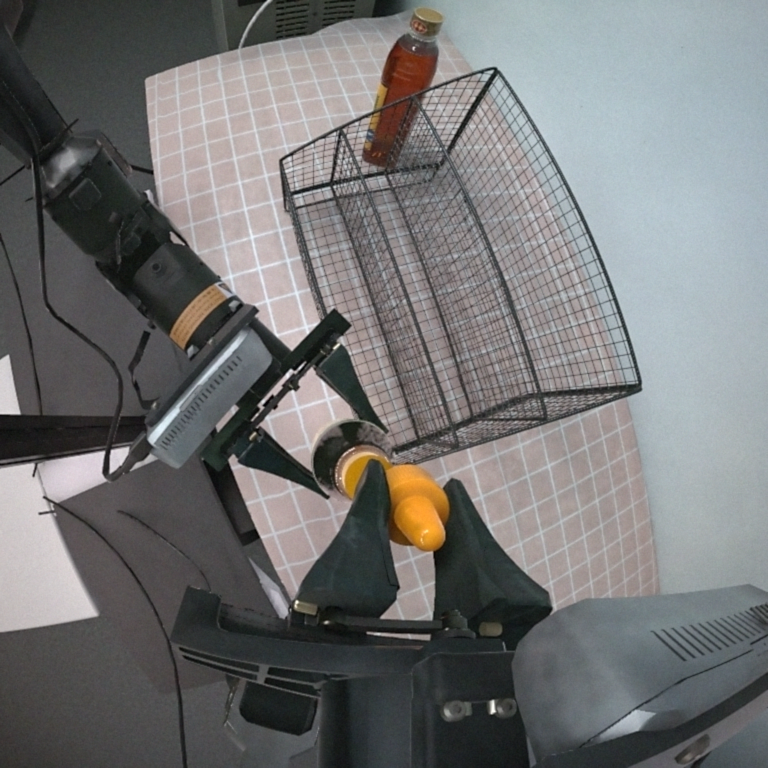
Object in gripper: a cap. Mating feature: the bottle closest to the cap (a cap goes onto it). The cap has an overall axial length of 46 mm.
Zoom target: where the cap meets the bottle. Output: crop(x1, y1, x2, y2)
crop(310, 400, 480, 570)
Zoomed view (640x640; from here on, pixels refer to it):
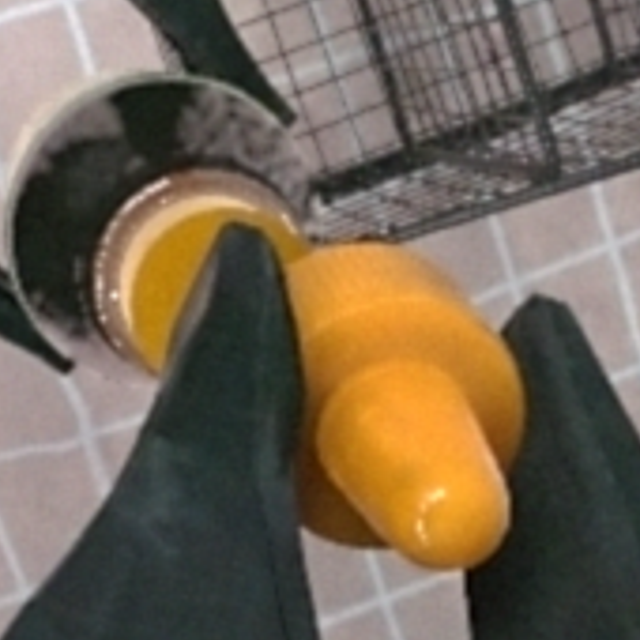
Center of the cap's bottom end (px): (356, 370)
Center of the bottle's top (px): (227, 304)
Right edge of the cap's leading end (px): (485, 364)
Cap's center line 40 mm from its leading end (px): (440, 507)
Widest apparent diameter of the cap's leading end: 268 px
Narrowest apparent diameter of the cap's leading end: 243 px
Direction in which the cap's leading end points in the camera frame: [-0.14, -0.04, 0.99]
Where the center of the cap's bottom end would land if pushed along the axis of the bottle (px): (320, 340)
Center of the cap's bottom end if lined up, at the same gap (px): (253, 331)

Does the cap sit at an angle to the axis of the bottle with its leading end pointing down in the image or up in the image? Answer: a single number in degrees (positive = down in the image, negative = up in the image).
-7.0

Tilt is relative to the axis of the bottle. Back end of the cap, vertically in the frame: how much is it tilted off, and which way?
7.0°, down

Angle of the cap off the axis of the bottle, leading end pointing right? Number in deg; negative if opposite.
2.6

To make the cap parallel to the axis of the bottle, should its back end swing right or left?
Right

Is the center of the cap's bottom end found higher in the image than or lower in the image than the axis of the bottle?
Lower

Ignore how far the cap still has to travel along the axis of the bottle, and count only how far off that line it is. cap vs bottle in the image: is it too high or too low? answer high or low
low
